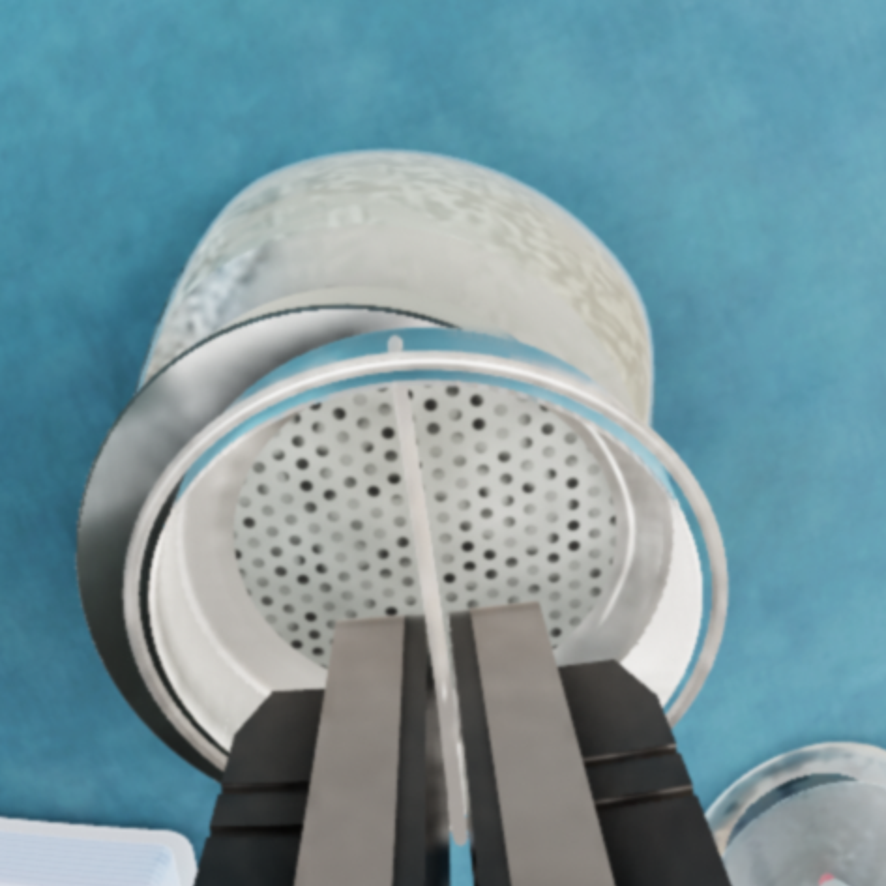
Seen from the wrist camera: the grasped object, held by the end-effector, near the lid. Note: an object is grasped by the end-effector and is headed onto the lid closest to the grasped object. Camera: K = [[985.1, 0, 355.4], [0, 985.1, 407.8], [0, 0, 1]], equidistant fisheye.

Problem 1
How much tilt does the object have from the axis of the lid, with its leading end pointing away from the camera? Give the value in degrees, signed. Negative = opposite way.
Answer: -12
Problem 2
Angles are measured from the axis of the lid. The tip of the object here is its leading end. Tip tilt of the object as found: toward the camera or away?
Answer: As found, the tip is tilted 12° toward the camera.
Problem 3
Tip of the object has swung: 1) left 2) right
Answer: 1
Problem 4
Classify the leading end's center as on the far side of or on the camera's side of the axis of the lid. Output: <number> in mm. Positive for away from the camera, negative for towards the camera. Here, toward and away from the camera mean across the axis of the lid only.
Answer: -12
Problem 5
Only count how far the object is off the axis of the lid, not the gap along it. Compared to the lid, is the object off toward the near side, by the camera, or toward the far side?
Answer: Toward the near side, 12 mm.
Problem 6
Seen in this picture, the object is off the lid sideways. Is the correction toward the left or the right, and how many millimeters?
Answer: Toward the left, 7 mm
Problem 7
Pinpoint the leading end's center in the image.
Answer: (425, 547)
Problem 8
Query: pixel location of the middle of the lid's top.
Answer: (346, 592)
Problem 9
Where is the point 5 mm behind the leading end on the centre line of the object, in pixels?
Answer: (425, 579)
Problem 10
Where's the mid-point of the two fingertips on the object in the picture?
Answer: (450, 763)
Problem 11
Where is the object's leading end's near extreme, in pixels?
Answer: (474, 333)
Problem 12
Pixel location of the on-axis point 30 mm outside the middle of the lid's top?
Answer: (307, 738)
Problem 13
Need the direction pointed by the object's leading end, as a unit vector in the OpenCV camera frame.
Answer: [0.05, -0.44, 0.90]
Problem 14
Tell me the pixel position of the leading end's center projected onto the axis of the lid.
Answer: (332, 644)
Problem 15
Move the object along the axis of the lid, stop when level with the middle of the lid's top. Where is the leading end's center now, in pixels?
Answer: (429, 504)
